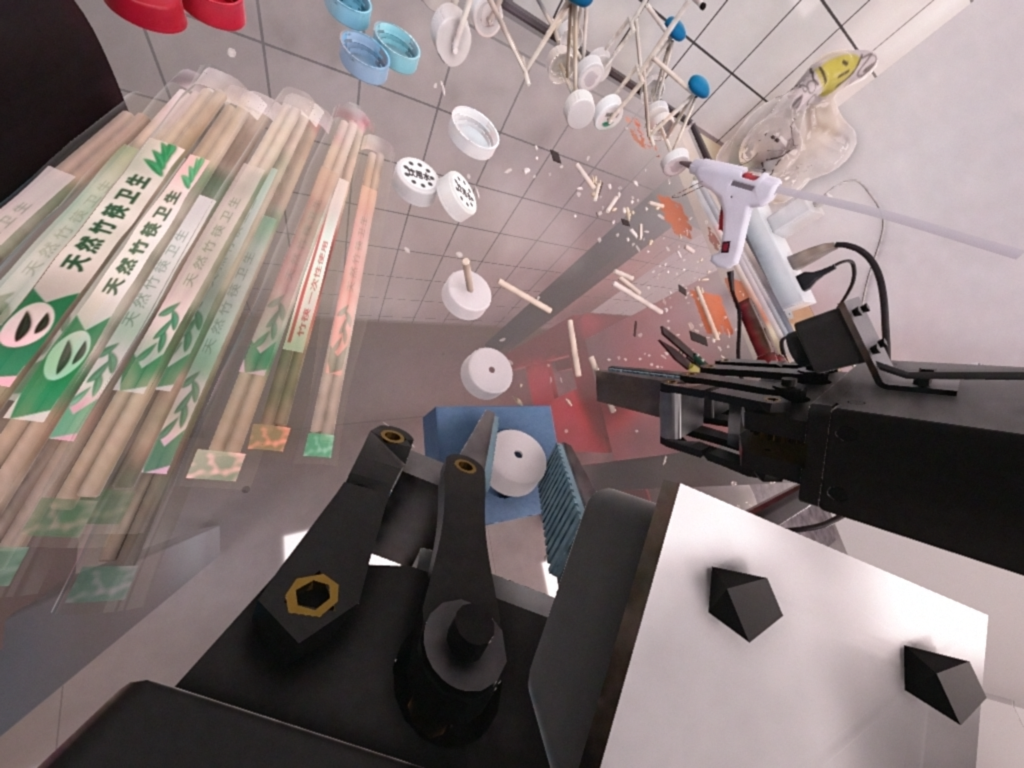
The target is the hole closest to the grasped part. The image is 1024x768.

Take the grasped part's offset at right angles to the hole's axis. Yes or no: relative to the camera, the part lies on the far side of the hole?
No

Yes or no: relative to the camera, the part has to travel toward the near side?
No

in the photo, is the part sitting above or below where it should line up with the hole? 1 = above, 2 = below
2

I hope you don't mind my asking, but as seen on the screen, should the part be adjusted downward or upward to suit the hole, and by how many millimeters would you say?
Upward, 3 mm

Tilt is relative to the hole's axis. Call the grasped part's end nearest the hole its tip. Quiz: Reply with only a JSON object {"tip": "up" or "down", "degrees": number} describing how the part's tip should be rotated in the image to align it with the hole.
{"tip": "up", "degrees": 25}

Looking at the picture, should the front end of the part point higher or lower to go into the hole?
higher
